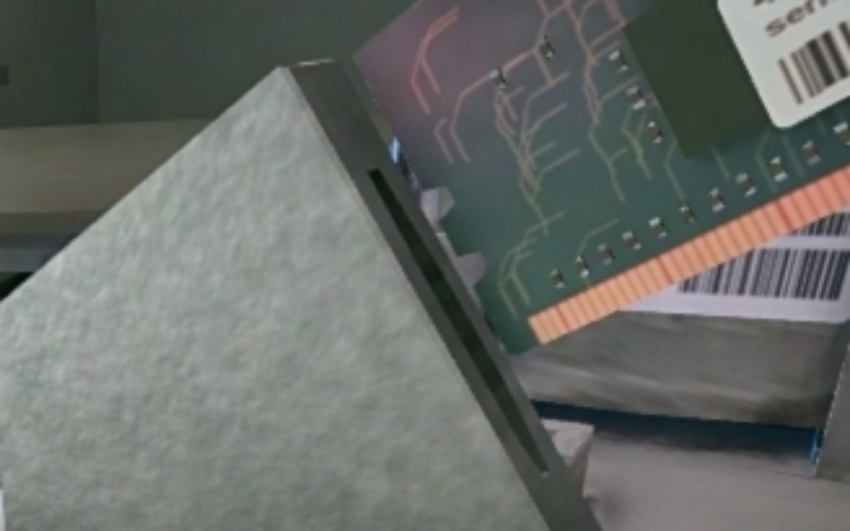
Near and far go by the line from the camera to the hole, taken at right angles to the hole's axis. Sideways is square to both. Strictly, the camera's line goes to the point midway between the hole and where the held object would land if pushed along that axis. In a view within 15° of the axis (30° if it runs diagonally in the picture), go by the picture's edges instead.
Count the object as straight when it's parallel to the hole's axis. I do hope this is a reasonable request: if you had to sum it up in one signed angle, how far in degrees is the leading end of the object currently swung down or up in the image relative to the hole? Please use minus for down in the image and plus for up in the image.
+2°
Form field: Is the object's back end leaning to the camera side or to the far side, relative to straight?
The back end leans 8° to the camera side.
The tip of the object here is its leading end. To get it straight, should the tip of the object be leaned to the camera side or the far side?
Lean it 8° to the camera side.
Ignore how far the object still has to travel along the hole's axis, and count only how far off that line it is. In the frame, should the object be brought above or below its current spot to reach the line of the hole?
Below
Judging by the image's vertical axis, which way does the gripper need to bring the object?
Down
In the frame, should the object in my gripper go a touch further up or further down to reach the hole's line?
down
